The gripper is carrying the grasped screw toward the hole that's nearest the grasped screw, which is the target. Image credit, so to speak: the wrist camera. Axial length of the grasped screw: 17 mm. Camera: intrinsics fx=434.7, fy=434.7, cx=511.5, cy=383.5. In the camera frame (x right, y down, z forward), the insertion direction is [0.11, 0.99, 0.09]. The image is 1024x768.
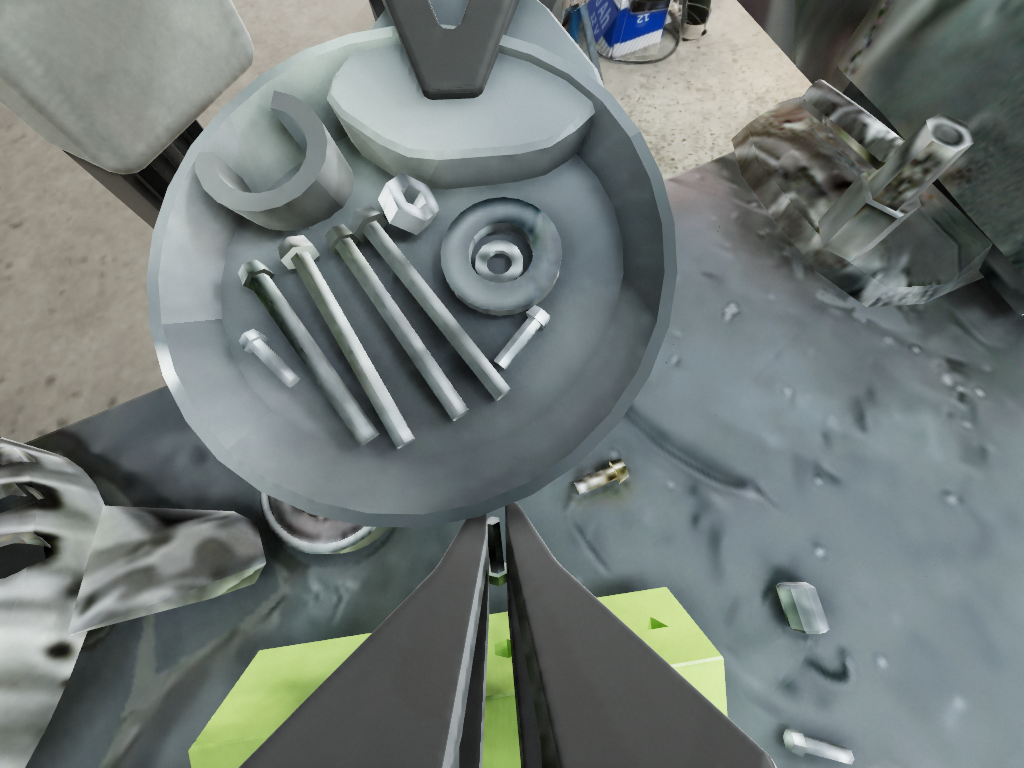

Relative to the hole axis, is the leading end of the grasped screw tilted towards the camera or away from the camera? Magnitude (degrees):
Away, 8 degrees
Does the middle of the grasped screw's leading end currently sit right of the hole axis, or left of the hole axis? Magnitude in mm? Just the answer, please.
Left, 0.2 mm
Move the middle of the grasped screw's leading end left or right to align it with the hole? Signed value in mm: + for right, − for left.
0.2
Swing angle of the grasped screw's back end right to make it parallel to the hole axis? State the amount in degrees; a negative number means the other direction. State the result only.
0
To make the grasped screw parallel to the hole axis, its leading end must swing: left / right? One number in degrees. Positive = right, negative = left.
0
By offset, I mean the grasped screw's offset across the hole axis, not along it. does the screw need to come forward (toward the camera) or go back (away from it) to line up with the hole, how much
back, 0.7 mm
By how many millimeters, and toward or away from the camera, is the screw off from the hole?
0.7 mm toward the camera.
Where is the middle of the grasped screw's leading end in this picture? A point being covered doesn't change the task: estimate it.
[498, 579]
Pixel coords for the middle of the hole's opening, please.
[507, 648]
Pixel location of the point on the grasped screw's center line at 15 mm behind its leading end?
[492, 526]
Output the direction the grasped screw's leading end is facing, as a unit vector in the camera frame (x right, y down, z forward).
[0.09, 0.97, 0.23]
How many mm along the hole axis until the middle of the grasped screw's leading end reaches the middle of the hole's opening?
19.3 mm
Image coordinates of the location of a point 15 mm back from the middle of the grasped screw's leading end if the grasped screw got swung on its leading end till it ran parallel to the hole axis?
[492, 522]
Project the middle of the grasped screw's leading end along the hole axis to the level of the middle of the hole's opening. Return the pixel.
[507, 650]
